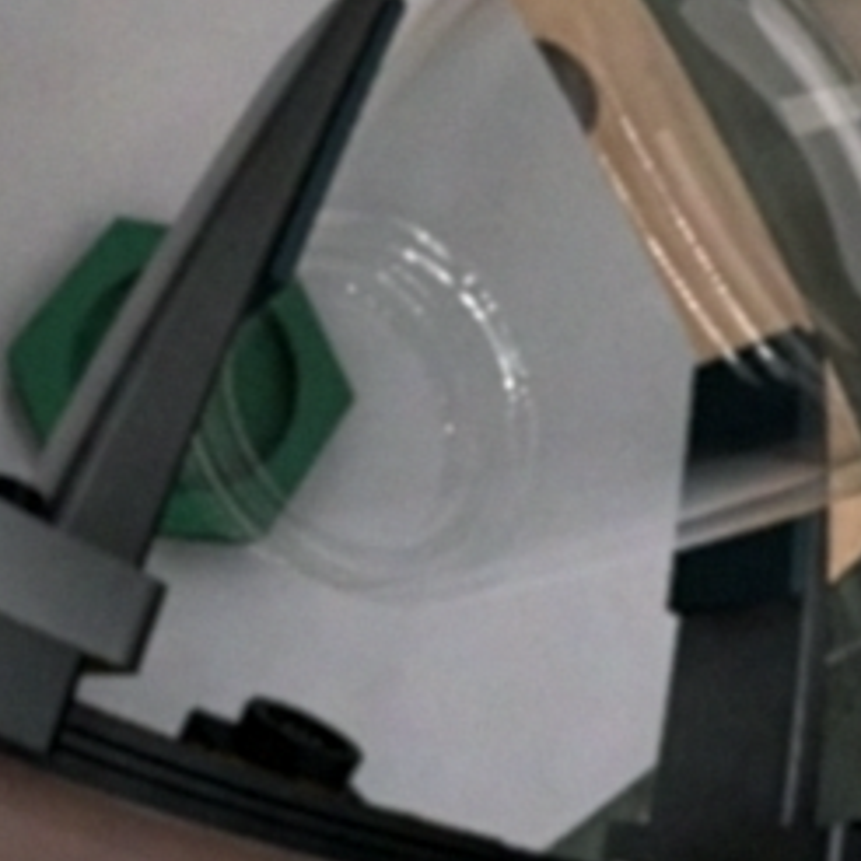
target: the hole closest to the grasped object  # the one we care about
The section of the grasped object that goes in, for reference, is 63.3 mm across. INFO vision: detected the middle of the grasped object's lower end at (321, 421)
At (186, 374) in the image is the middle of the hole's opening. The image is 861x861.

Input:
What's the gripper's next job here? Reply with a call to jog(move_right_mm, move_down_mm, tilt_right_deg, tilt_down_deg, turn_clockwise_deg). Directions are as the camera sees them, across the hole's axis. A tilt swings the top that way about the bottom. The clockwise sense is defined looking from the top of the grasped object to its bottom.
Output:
jog(-12.1, -28.7, -12, 8, 0)
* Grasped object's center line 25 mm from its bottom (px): (399, 375)
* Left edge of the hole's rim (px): (68, 361)
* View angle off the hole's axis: 17°
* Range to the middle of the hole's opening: 25.2 cm
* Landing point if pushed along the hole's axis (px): (224, 482)
